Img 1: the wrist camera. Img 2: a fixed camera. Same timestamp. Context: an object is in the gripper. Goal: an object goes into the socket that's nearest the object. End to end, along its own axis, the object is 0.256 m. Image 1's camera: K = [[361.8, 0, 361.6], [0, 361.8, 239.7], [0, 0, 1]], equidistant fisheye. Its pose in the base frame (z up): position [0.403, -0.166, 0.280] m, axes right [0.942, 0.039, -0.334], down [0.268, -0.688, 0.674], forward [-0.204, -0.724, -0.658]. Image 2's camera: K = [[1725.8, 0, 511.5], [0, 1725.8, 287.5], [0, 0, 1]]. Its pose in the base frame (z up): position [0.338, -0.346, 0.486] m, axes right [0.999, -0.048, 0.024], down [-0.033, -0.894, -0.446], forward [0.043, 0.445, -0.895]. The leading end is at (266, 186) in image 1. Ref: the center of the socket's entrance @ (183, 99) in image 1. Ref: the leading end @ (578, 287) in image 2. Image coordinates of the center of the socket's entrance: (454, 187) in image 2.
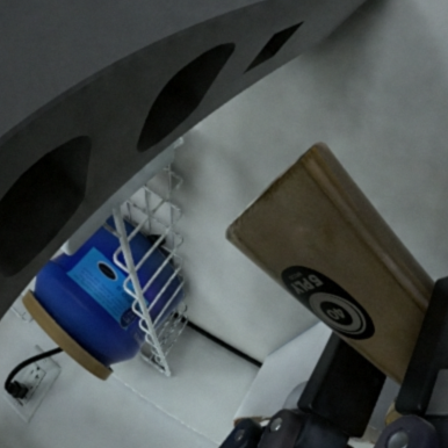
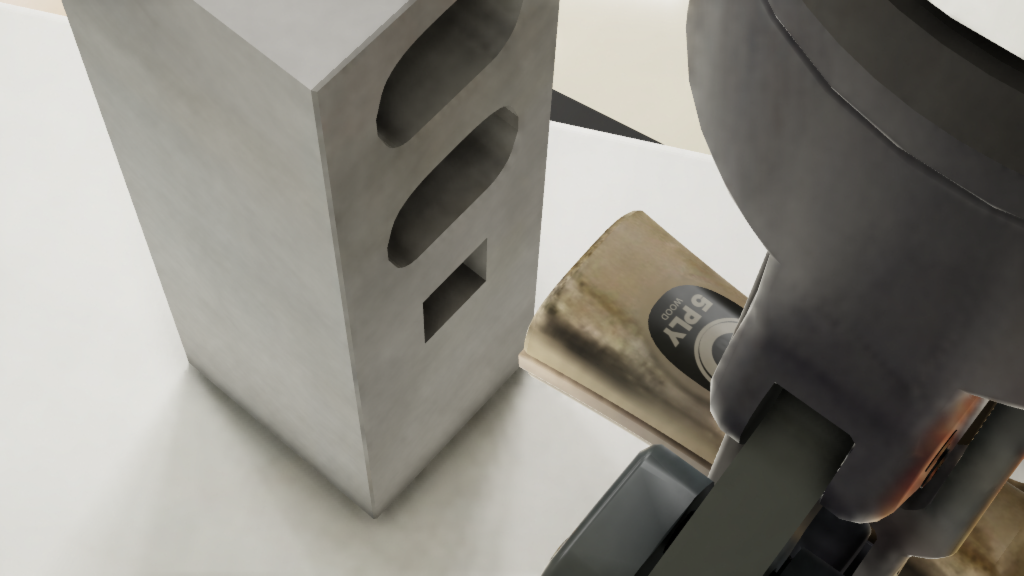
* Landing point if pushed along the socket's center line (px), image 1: (181, 101)
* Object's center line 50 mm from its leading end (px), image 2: (821, 463)
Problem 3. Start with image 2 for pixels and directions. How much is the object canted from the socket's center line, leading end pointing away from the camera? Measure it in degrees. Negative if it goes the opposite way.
3
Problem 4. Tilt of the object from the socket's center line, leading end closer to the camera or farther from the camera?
Farther
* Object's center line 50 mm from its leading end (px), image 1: (397, 324)
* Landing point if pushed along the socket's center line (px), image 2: (451, 189)
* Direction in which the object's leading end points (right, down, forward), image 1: [-0.64, -0.71, -0.31]
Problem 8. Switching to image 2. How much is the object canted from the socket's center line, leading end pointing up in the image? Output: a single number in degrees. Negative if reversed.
-1
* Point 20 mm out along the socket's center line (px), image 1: (241, 158)
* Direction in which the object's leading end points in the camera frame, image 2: [-0.76, -0.56, 0.33]
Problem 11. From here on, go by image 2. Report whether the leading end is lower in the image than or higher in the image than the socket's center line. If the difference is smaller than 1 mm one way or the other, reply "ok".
ok
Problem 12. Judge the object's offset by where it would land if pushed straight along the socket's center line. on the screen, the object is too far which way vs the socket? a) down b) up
a
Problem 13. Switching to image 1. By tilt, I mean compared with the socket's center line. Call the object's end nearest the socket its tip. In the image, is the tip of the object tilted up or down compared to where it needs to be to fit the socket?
up
